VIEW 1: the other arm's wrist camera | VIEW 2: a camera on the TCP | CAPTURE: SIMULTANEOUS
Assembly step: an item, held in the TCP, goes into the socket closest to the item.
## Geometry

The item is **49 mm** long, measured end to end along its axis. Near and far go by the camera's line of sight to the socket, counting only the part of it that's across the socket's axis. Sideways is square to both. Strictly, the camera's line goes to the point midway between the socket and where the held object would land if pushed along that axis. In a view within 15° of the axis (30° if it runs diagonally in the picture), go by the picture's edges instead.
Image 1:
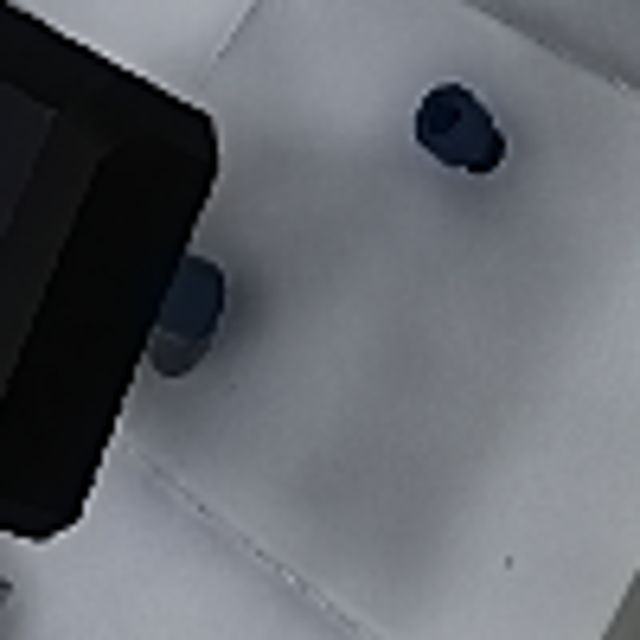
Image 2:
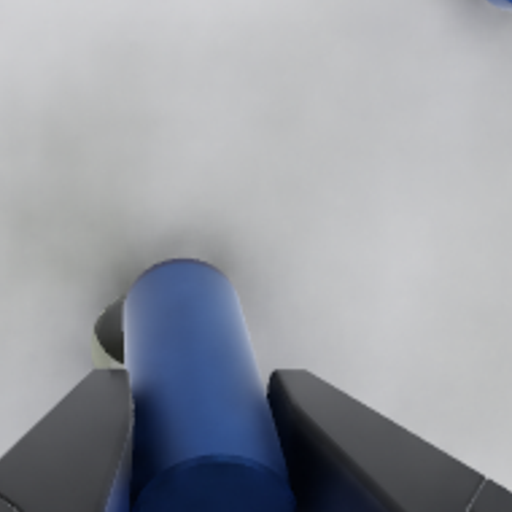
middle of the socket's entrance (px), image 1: [180, 333]
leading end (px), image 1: [196, 301]
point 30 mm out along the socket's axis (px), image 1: [85, 269]
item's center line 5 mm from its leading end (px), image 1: [179, 294]
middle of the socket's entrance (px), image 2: [150, 346]
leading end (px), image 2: [181, 311]
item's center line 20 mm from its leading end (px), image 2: [192, 381]
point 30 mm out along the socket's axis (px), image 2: [160, 429]
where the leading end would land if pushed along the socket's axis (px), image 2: [179, 302]
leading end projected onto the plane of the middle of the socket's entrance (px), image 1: [209, 309]

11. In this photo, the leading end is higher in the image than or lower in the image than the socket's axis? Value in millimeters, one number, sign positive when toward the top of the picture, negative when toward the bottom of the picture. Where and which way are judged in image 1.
6.7

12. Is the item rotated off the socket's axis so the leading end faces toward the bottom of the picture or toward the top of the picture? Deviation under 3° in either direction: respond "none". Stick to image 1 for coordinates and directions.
up

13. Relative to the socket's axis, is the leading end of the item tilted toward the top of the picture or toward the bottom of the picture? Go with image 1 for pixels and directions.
up

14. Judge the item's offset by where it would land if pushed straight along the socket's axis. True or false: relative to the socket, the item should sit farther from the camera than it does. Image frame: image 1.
True
